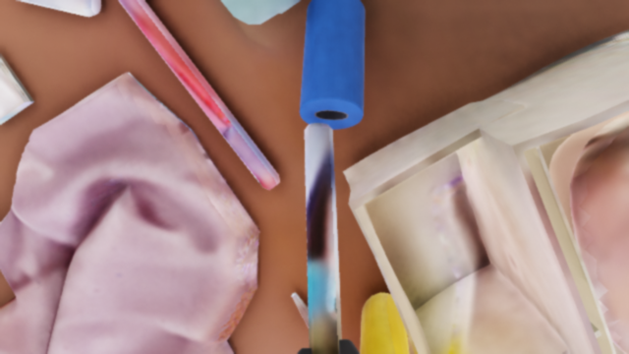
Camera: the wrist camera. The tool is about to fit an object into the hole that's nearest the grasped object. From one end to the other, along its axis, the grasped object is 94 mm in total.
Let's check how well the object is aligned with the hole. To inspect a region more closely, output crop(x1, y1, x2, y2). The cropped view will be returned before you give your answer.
crop(260, 90, 400, 230)
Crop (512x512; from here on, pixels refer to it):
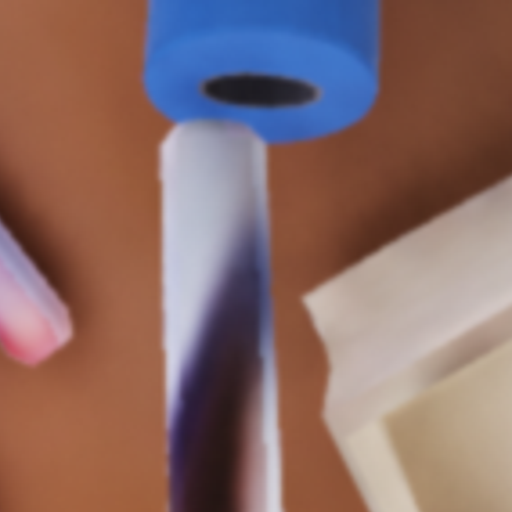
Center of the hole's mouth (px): (260, 91)
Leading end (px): (212, 126)
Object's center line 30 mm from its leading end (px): (222, 465)
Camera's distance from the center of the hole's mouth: 13.4 cm
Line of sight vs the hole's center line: 61.6°
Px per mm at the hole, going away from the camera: 5.5
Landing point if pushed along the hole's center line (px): (214, 91)

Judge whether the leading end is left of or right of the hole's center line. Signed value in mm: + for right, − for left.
-4.0

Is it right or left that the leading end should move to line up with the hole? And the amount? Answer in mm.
Right, 4.0 mm

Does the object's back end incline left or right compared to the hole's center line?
Right

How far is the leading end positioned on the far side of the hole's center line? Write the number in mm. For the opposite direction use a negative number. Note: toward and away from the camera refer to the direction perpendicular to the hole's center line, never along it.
0.5

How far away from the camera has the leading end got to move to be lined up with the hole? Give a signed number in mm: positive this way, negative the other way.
-0.5
